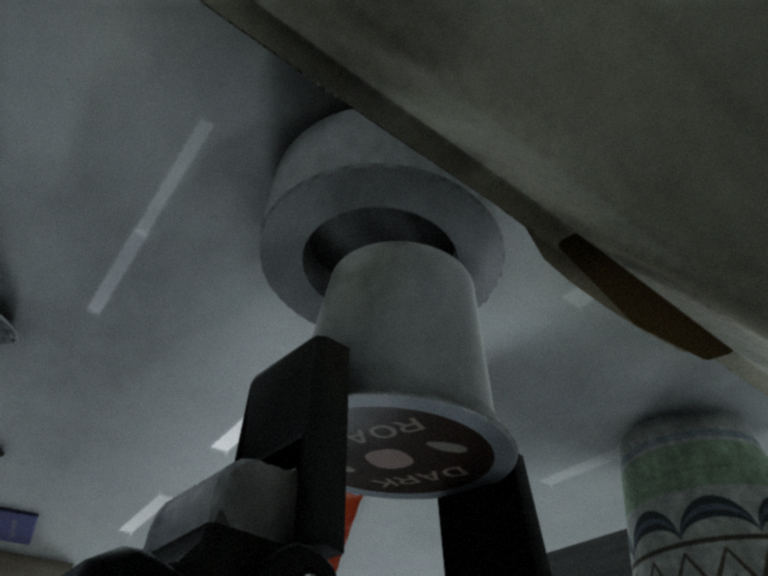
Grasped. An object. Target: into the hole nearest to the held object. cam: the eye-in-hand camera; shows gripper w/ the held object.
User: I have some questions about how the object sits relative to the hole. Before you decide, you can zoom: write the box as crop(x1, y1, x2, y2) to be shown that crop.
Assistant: crop(230, 110, 650, 530)
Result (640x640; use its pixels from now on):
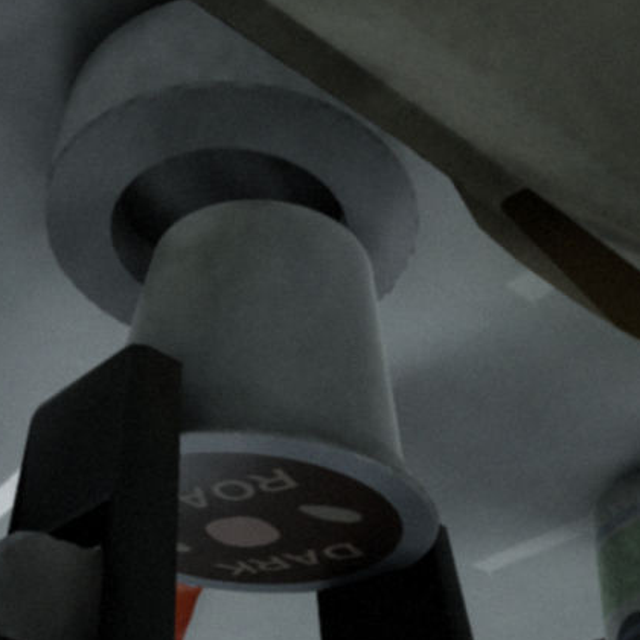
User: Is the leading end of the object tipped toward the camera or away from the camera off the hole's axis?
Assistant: Toward
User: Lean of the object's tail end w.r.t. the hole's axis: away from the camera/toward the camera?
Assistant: Away
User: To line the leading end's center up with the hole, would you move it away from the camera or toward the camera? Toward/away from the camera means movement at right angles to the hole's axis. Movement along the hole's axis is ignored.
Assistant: Toward
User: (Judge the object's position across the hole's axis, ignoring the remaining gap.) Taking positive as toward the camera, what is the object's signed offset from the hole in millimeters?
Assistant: -4.1 mm
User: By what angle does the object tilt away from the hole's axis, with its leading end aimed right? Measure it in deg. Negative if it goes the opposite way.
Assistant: 2
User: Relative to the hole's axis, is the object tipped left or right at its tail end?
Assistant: Left
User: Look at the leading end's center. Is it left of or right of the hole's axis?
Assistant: Right
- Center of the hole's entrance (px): (229, 239)
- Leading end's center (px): (261, 275)
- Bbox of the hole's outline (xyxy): [111, 147, 348, 314]
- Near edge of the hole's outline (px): (231, 147)
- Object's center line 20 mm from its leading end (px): (254, 375)
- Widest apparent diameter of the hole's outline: 238 px
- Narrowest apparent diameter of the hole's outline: 165 px
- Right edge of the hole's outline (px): (348, 244)
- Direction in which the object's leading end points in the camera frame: [0.07, -0.76, 0.64]
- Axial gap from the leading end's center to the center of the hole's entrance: 4.0 mm
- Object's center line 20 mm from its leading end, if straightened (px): (259, 372)
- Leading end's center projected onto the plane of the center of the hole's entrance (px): (261, 258)
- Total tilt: 3 deg
